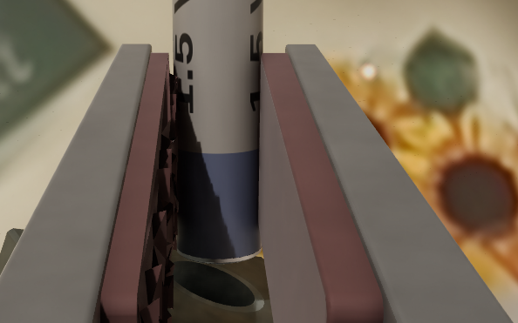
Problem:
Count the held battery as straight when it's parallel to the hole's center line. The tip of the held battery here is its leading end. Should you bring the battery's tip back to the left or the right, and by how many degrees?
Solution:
The left, 21°
